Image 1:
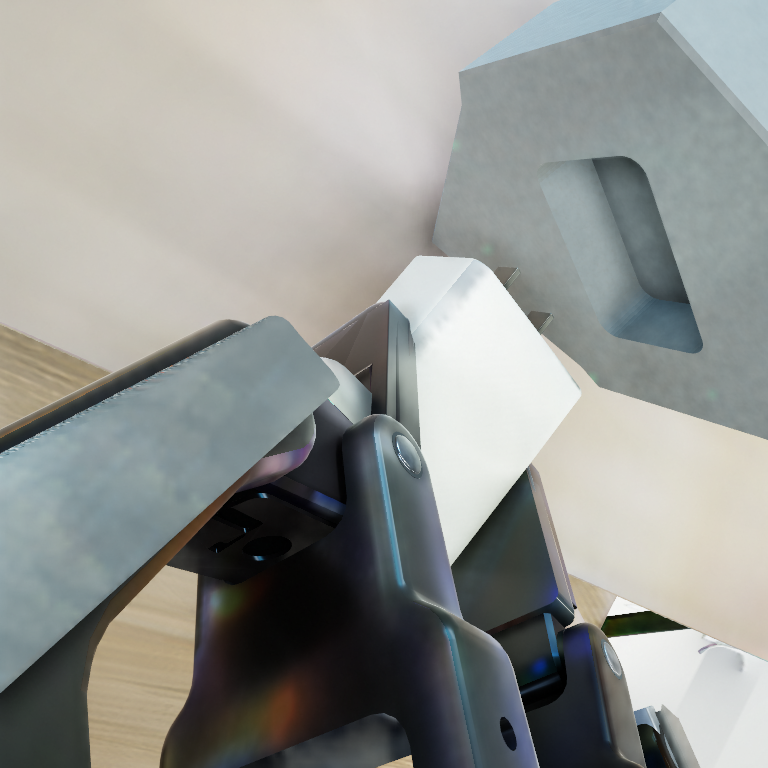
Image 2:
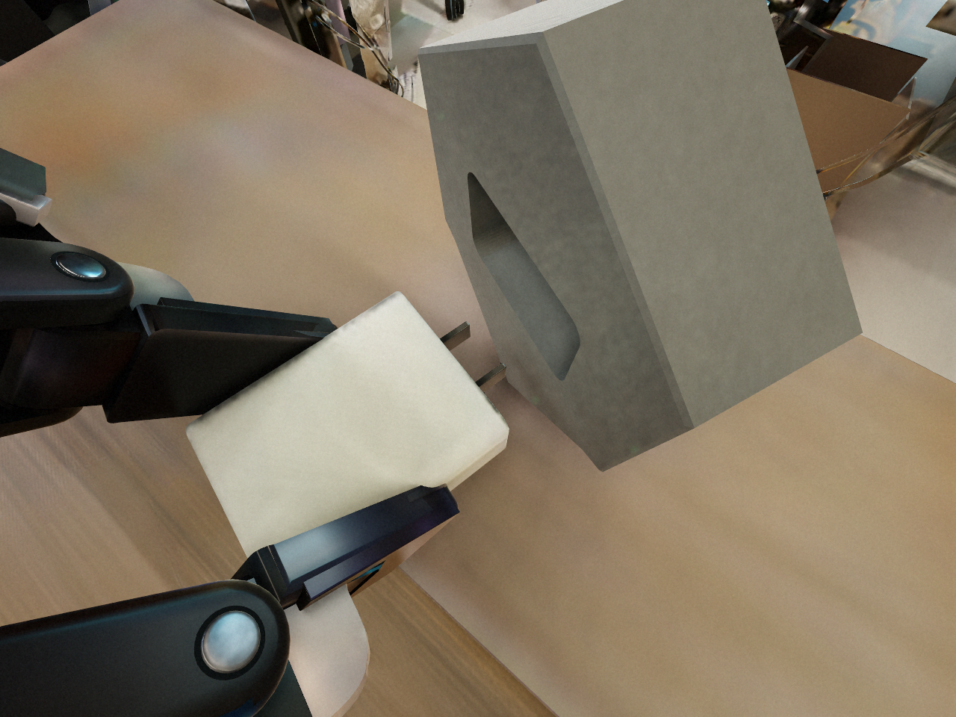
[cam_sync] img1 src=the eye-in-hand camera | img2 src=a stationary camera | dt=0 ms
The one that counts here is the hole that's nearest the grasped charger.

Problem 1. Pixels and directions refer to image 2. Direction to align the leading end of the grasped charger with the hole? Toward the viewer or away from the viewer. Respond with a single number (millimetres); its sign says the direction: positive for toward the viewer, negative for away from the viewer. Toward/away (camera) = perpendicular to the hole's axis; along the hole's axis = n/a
+14.6
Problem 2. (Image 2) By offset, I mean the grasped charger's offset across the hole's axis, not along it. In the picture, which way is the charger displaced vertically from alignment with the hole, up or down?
Down
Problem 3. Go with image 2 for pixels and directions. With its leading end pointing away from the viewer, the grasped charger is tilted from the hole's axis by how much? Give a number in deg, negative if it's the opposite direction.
+6
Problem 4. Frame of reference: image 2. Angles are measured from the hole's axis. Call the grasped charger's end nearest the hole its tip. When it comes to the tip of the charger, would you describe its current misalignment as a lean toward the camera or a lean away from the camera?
Away
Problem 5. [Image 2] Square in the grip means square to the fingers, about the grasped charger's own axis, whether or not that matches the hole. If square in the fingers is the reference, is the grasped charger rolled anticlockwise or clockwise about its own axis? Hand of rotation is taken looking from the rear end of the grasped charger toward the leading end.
Clockwise
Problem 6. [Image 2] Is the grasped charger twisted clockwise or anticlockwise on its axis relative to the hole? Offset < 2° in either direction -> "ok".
ok
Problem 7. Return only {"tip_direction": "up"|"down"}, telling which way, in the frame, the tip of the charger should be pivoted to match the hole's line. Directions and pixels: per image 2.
{"tip_direction": "down"}
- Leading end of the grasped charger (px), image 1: [526, 291]
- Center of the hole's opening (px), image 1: [619, 259]
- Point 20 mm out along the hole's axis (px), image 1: [540, 329]
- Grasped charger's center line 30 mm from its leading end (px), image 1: [433, 409]
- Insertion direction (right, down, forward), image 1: [0.74, -0.63, 0.24]
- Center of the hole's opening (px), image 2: [516, 280]
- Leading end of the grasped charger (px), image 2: [486, 348]
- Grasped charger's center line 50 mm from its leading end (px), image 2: [285, 491]
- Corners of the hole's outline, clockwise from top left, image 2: [466, 163], [584, 336], [561, 386], [473, 245]
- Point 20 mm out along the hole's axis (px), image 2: [421, 326]
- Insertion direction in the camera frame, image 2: [0.89, -0.44, 0.13]
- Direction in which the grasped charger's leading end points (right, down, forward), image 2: [0.79, -0.57, 0.23]
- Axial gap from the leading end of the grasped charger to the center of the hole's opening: 8.5 mm
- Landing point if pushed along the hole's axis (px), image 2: [519, 332]
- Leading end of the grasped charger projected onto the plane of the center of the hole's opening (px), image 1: [556, 265]
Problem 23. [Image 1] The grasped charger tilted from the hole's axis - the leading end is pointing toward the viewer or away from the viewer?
Toward
